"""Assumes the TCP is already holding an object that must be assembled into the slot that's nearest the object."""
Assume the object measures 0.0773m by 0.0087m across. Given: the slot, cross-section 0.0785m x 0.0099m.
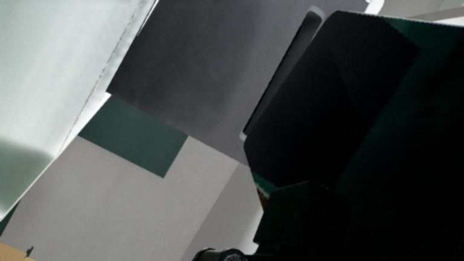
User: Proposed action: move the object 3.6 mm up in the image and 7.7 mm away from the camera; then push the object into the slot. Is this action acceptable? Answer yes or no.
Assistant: No. Tilt the object's back end 11 deg up in the image and 8 deg away from the camera, pivoting on its leading end. Then make that move, and guide it straight in.
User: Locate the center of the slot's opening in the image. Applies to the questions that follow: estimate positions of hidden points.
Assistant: (282, 75)
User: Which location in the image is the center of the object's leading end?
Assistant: (291, 83)
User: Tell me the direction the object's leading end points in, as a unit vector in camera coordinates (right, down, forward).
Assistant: [-0.09, -0.31, 0.95]
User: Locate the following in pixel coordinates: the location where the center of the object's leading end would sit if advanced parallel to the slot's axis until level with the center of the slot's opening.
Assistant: (269, 81)
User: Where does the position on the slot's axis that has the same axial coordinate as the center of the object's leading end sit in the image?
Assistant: (307, 75)
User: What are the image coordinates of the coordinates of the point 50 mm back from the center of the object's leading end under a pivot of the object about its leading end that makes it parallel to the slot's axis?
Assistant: (342, 86)
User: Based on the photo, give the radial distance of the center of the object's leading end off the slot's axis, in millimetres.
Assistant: 8.5 mm
